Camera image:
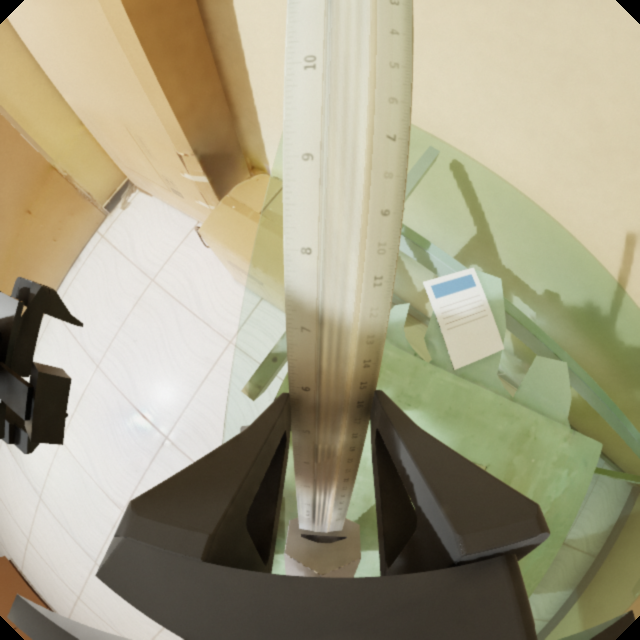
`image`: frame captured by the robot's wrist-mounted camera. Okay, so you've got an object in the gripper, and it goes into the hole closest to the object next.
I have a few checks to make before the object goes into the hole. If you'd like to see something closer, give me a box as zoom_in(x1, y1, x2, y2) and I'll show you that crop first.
zoom_in(220, 380, 400, 560)
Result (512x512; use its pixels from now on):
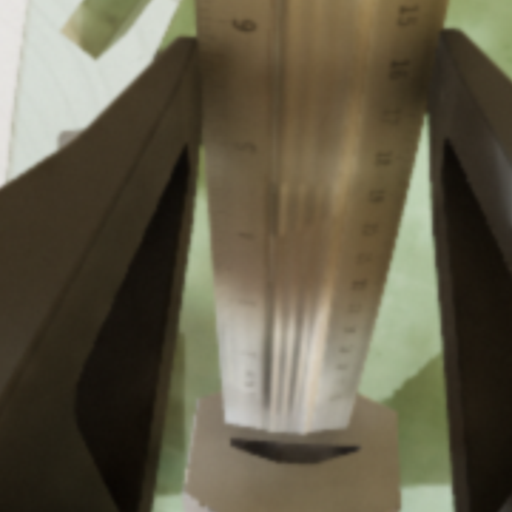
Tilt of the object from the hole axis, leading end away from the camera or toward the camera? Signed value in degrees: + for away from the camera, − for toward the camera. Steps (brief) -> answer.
Leading end at [286, 428]
50 mm back along its center line: [292, 357]
If it were straight, that would be at [299, 317]
The difference has a component of 36.9 px toward the camera
At about 3.46 px/mm, that's 36.9 / 3.46 = 10.7 mm
Its rear end leans asin(10.7 / 50) = 12° that way, so its leading end points away from the camera
Answer: 12
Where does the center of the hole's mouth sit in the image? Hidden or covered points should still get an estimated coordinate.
[295, 453]
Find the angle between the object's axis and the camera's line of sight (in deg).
19°
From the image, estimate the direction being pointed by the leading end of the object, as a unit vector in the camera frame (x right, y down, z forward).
[-0.03, 0.86, 0.52]
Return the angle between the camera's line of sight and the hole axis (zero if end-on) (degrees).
30°
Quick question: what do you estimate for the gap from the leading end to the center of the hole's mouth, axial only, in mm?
14.7 mm
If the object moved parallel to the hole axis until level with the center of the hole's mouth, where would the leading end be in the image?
[283, 453]
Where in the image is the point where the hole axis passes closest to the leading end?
[298, 427]
